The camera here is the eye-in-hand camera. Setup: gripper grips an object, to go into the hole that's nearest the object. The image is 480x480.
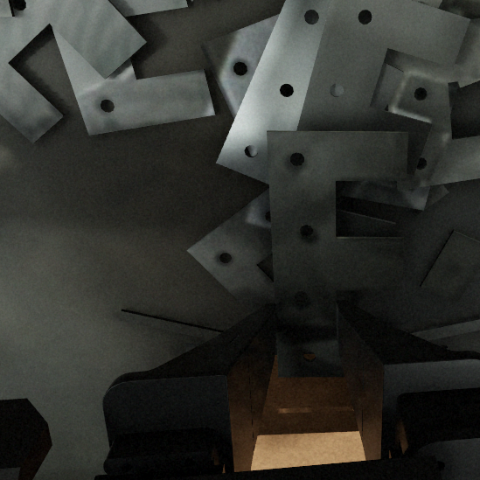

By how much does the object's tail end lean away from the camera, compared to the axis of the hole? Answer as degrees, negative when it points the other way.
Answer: 1.2

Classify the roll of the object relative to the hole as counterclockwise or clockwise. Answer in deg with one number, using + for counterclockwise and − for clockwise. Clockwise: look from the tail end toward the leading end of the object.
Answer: -3.4

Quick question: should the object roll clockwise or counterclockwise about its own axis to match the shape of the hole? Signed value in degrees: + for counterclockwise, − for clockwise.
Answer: 3.4

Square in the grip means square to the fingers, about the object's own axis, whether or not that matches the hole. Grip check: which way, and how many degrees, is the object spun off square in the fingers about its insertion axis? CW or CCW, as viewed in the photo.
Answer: CW 5.8°

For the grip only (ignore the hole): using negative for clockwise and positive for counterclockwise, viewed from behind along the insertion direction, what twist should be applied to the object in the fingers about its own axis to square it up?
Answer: 5.8°

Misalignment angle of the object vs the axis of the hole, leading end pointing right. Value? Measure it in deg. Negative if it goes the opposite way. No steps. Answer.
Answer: 0.9

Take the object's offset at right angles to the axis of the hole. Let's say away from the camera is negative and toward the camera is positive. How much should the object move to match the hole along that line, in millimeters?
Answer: +5 mm

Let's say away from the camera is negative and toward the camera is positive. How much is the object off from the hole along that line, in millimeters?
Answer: -5 mm
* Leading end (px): (338, 376)
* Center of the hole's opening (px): (339, 408)
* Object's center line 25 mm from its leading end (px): (338, 323)
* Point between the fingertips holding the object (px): (309, 309)
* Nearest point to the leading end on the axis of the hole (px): (339, 385)
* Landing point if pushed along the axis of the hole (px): (338, 398)
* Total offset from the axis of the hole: 5 mm
